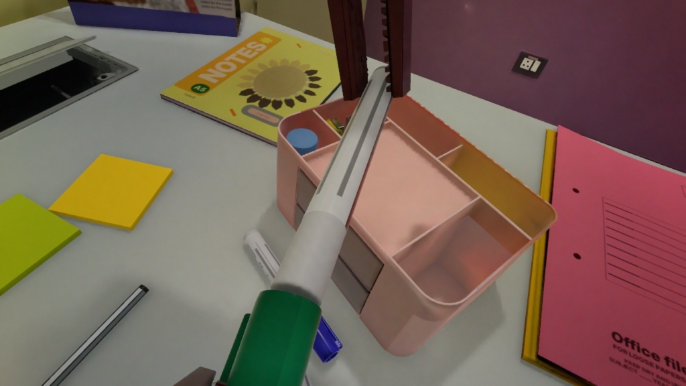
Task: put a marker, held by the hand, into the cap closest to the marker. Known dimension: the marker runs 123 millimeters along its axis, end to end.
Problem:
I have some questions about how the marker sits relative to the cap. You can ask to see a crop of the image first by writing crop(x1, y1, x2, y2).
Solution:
crop(170, 130, 400, 360)
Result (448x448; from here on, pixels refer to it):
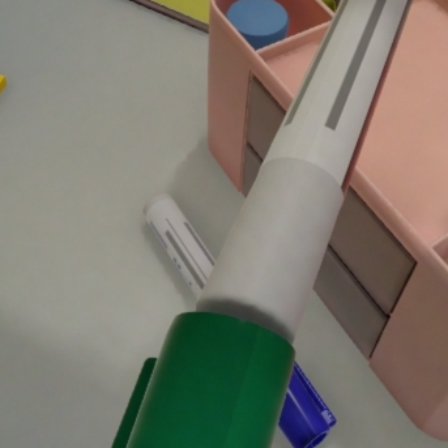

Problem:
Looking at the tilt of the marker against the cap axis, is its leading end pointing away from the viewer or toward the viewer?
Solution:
Toward

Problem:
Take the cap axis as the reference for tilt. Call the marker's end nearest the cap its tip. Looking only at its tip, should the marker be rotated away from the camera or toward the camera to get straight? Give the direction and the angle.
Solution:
Away from the camera, 8°

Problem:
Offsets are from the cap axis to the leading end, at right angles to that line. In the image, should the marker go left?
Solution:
Yes

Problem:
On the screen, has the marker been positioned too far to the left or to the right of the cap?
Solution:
It has been positioned too far to the right.

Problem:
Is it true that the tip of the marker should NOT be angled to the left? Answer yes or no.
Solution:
yes

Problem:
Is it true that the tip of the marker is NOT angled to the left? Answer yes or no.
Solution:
no
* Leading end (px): (242, 329)
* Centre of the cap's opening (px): (234, 339)
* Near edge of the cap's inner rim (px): (239, 320)
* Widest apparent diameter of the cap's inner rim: 115 px
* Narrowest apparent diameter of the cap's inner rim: 36 px
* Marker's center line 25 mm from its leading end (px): (302, 184)
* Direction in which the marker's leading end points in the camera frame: [-0.27, 0.67, -0.69]
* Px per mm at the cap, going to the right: 8.0
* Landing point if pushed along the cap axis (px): (238, 341)
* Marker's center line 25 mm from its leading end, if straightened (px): (292, 167)
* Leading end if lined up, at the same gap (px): (237, 327)
